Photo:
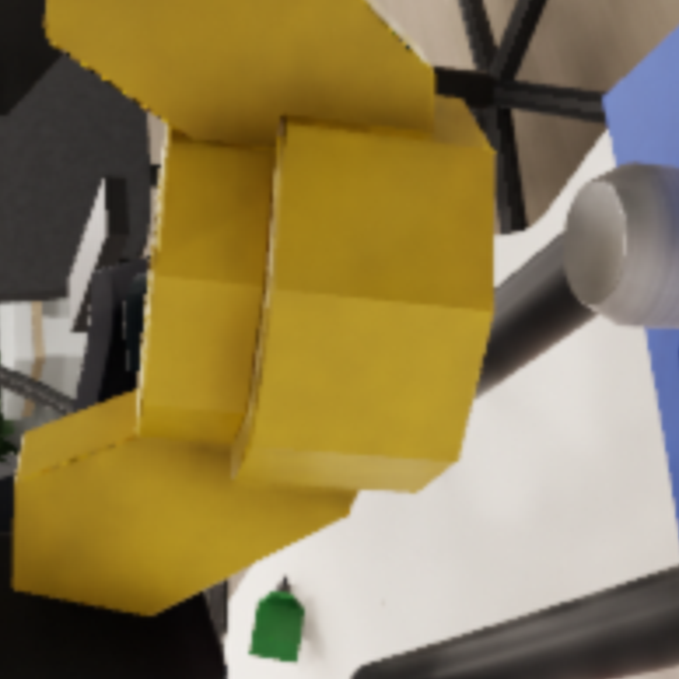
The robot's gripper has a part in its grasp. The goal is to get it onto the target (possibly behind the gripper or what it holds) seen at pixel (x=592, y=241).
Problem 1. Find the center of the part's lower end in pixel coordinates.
[445, 297]
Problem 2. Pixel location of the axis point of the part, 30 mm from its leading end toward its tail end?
[117, 264]
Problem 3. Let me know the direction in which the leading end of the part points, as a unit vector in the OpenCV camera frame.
[0.96, 0.09, 0.25]
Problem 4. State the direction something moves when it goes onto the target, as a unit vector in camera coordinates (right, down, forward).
[0.90, 0.02, 0.43]
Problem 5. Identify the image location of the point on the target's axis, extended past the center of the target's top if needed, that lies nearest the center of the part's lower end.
[458, 233]
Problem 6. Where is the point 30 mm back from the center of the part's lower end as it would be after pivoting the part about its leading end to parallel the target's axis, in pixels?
[121, 286]
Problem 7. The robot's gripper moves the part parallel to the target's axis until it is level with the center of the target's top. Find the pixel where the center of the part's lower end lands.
[577, 302]
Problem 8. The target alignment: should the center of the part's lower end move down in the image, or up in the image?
up
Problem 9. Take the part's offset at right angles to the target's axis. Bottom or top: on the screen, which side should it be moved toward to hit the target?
top
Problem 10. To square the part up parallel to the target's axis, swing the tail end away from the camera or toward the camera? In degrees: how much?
toward, 11°
